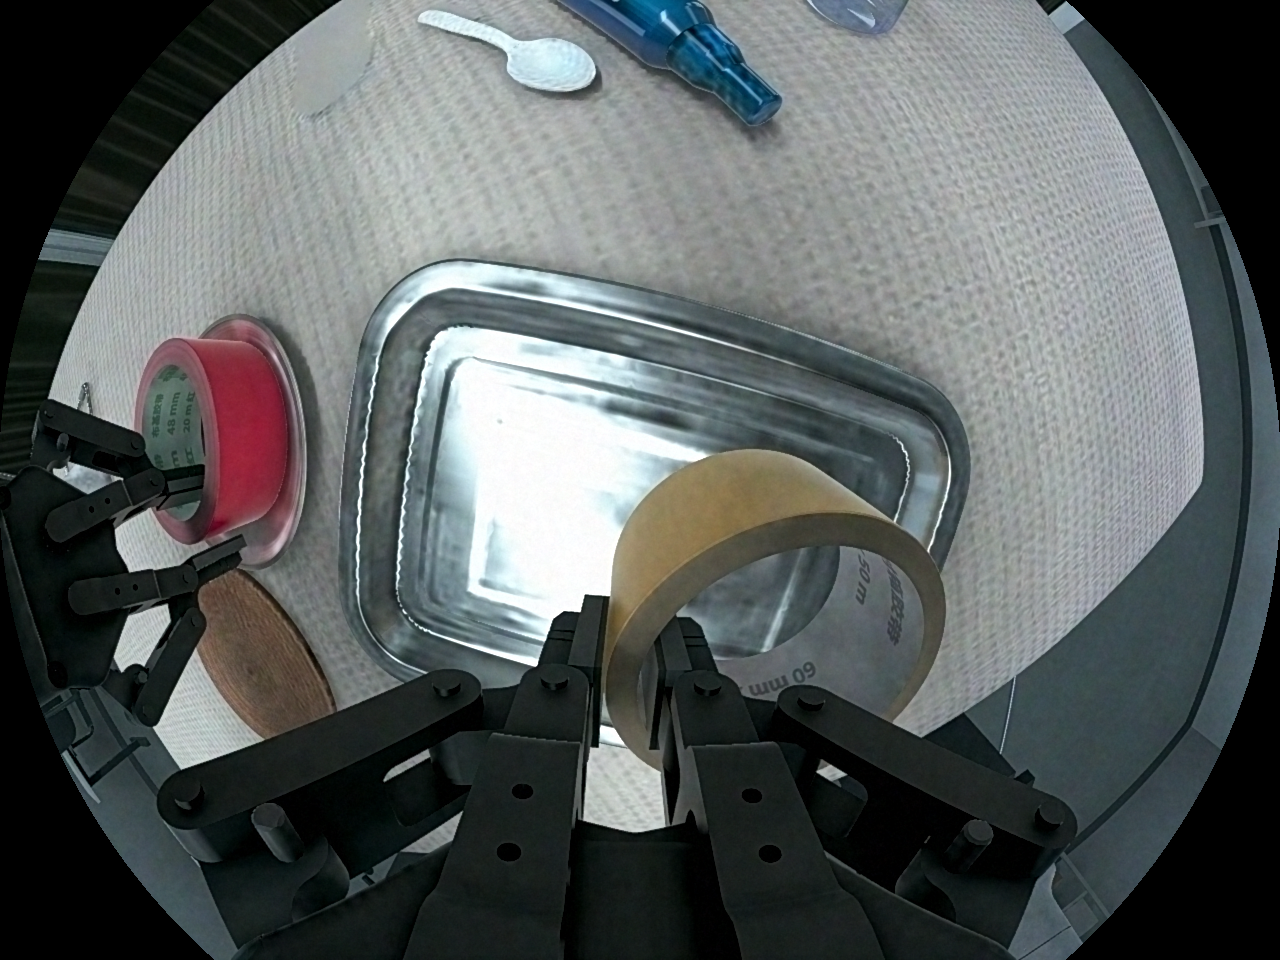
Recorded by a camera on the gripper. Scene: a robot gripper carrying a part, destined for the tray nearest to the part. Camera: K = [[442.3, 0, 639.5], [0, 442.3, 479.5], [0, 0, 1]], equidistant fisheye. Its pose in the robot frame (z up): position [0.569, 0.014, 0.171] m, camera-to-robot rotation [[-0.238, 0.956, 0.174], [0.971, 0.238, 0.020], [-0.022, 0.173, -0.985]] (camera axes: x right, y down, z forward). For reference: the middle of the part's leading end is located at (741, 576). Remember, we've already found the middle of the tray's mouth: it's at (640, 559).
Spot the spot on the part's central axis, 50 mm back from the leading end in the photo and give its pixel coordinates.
(784, 667)

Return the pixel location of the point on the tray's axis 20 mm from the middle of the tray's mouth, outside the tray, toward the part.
(639, 581)

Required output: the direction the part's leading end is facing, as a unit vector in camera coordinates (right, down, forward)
[-0.03, -0.29, 0.96]

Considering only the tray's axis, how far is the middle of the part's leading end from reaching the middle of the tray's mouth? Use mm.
10.0 mm

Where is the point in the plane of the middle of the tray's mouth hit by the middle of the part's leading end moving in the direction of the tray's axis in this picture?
(736, 566)

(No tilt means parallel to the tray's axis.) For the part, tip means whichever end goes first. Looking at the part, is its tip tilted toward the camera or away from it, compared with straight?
toward

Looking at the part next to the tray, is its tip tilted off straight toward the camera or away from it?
Its tip is tilted off toward the camera.

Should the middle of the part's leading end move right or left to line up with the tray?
left

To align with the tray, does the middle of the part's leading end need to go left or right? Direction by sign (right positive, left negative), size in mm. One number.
-33.9

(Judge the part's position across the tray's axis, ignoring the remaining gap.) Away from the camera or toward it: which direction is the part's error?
Away from the camera.

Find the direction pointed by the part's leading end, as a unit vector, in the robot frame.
[-0.10, -0.07, -0.99]

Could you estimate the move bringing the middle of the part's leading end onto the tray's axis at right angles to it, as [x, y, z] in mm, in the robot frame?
[5.8, -35.3, 0.0]

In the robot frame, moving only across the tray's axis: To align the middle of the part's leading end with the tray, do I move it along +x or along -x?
+x

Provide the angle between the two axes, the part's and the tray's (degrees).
7°
